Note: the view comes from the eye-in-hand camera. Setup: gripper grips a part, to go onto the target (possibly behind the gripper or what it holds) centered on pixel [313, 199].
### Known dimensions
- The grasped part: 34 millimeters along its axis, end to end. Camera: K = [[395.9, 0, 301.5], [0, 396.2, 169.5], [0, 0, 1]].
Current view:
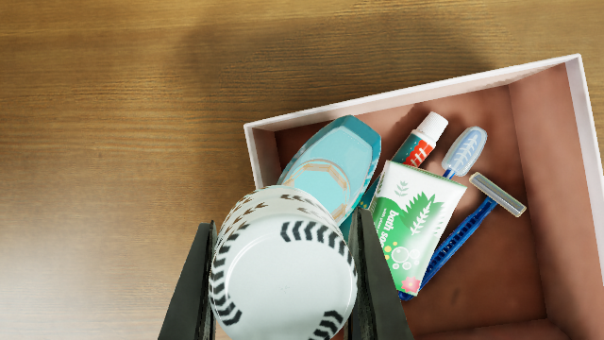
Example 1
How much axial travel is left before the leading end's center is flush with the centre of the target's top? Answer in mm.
Can't tell exactly from nearly end-on: about 27 to 43 mm. A look from the side would help.
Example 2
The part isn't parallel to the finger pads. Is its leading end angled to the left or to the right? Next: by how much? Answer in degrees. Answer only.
0°
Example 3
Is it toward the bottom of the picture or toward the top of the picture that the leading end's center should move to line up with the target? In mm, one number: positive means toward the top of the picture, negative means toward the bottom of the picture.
6
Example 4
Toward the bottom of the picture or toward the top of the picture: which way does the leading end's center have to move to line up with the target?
up
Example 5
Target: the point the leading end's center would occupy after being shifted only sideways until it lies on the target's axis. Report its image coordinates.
[303, 219]
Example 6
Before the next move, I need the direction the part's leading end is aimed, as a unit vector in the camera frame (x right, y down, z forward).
[-0.10, -0.12, 0.99]
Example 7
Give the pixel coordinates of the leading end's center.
[278, 240]
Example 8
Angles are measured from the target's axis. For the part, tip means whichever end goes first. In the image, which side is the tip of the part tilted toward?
Left
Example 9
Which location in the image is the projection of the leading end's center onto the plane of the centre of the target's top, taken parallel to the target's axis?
[295, 215]
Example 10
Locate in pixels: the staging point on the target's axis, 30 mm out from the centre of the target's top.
[306, 213]
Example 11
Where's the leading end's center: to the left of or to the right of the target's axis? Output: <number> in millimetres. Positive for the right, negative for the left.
-7
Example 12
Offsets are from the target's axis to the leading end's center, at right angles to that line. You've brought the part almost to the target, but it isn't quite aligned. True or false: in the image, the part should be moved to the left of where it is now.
False
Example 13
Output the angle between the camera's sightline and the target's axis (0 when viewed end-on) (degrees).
9
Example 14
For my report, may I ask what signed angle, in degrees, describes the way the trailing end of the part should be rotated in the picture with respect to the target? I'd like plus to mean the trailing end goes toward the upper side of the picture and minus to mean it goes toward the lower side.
+3°
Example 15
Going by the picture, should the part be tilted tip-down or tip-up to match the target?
tip-down
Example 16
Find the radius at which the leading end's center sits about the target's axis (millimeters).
10
